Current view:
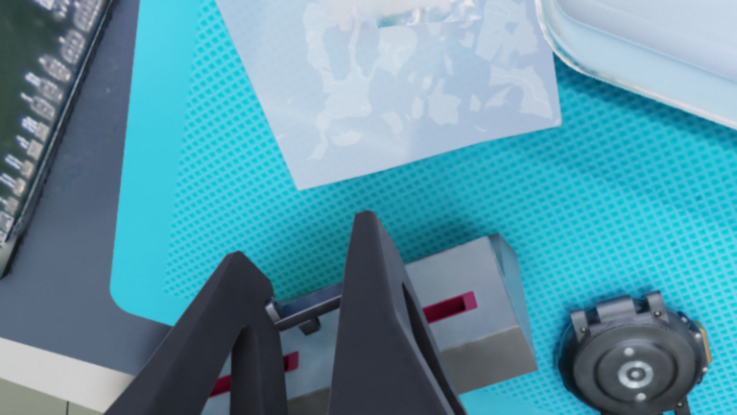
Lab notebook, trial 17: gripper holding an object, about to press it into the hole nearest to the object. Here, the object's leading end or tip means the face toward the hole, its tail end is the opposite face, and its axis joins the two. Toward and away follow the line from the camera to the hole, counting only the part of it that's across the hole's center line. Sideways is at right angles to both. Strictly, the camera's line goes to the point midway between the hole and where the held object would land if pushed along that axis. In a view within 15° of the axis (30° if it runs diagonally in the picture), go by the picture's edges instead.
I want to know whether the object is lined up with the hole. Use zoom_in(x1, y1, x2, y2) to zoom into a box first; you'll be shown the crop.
zoom_in(280, 115, 580, 415)
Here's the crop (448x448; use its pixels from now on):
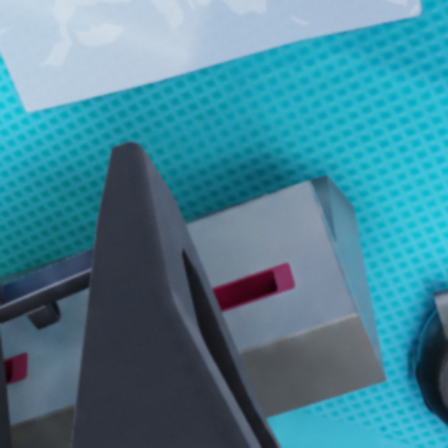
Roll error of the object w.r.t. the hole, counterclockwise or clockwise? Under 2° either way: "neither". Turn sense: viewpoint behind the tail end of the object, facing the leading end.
counterclockwise
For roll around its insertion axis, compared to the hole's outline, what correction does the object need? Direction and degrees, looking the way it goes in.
Clockwise 2.8°
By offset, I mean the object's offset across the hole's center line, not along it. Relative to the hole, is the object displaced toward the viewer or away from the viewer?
Toward the viewer
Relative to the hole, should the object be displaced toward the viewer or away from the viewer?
Away from the viewer
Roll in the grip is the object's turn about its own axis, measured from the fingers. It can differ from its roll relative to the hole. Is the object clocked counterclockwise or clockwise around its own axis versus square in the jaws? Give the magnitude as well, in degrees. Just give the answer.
counterclockwise, 7.4°
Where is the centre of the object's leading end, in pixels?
(99, 301)
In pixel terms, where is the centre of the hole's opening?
(199, 306)
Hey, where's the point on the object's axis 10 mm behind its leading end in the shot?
(68, 258)
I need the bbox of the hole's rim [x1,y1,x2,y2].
[124, 269, 278, 342]
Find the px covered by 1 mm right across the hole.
5.9
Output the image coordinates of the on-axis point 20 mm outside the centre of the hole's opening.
(154, 229)
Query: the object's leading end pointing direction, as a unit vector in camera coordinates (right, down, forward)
[0.41, 0.71, 0.57]
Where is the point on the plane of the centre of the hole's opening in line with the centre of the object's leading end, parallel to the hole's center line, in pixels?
(156, 382)
